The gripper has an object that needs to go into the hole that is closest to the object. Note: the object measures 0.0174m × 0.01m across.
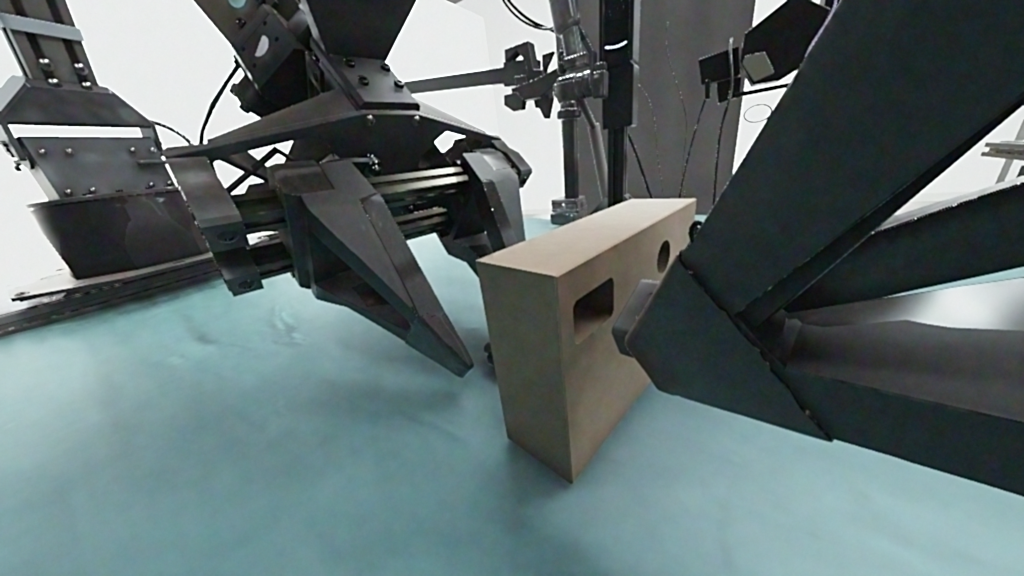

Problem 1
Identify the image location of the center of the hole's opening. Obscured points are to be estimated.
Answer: (595, 309)
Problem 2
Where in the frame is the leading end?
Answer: (629, 315)
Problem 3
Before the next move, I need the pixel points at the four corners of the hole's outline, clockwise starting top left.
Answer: (572, 303), (613, 275), (613, 314), (575, 347)
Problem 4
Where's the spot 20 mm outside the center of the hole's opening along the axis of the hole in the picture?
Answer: (679, 331)
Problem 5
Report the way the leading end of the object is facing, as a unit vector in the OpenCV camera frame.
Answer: [-0.69, -0.15, 0.71]
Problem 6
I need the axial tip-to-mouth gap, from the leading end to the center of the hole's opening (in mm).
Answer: 8.2 mm
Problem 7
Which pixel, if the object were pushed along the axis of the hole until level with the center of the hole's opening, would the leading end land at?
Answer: (598, 307)
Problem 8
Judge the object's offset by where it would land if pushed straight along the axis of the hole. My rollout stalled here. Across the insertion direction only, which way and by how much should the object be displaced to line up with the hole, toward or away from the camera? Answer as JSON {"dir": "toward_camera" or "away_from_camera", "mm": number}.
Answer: {"dir": "toward_camera", "mm": 1.7}
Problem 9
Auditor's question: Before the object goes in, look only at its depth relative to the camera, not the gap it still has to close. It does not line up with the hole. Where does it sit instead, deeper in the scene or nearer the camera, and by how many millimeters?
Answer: Deeper in the scene, 1.7 mm
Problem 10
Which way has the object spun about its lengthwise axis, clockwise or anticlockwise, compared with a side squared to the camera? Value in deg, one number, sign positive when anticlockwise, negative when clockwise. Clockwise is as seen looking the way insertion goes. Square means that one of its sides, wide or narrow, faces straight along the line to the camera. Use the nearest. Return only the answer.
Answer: -35.3
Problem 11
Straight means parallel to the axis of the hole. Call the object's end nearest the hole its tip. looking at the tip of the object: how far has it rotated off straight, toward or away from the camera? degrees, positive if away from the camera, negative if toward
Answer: +2.5°
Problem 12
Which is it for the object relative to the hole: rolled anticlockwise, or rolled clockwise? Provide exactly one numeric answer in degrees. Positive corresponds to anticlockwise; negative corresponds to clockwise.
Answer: 24.6
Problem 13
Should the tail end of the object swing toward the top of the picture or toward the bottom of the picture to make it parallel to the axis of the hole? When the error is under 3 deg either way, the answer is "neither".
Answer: neither
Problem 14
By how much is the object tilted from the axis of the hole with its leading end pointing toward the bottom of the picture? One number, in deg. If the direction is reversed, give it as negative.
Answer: 1.5
